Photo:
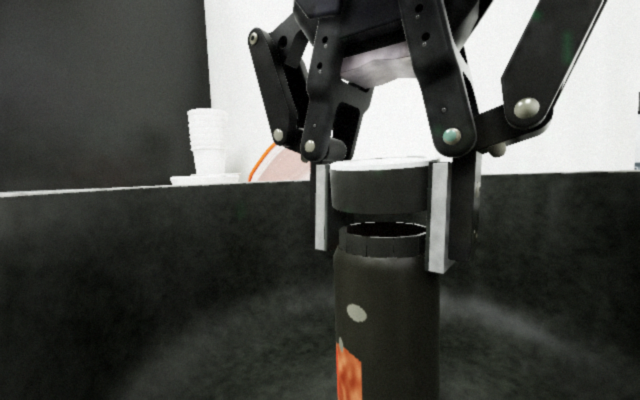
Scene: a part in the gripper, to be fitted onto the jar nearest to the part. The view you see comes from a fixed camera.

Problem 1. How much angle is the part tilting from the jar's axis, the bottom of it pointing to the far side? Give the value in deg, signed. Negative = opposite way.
6

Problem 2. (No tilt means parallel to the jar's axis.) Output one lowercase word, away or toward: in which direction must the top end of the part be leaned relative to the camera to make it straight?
away

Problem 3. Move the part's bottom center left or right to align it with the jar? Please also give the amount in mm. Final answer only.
left, 0.4 mm

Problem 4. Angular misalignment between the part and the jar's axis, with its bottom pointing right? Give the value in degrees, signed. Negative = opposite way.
1
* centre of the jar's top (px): (383, 228)
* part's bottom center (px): (384, 202)
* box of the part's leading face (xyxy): [332, 194, 440, 215]
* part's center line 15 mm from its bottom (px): (383, 164)
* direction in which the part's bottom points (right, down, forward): [0.07, 0.98, 0.18]
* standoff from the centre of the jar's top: 10.3 mm
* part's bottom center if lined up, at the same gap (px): (383, 202)
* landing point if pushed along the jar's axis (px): (384, 228)
